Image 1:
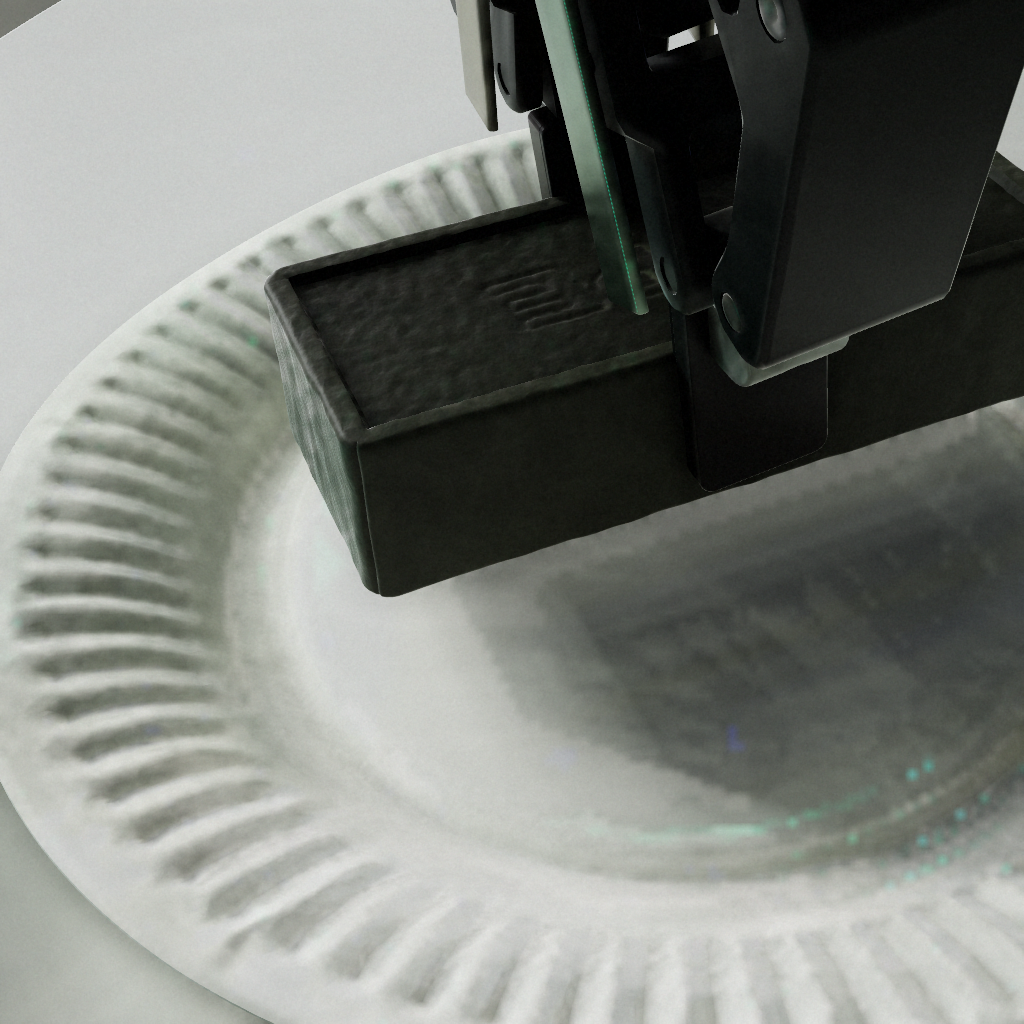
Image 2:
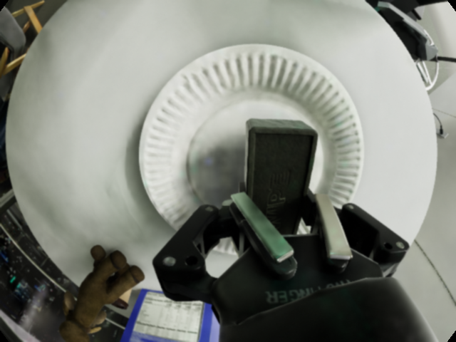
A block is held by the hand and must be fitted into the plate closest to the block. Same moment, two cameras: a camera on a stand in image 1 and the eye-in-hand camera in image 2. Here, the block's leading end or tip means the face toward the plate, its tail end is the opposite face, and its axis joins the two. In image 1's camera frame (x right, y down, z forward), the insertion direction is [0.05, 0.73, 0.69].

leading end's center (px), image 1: (673, 403)
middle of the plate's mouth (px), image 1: (649, 467)
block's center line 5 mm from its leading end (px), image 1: (673, 380)
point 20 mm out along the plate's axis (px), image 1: (650, 374)
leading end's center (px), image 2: (270, 186)
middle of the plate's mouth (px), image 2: (262, 175)
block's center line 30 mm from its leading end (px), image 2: (276, 206)
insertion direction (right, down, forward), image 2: [0.04, -0.45, 0.89]
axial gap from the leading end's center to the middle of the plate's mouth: 6 mm
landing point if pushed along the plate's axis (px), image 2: (269, 183)
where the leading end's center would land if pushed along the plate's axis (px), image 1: (672, 430)
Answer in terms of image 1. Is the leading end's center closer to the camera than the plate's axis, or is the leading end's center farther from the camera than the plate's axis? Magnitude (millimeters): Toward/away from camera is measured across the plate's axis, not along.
farther, 10 mm
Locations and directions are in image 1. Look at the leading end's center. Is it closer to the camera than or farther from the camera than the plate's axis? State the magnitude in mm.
farther, 10 mm
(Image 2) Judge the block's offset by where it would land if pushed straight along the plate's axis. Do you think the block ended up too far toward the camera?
No
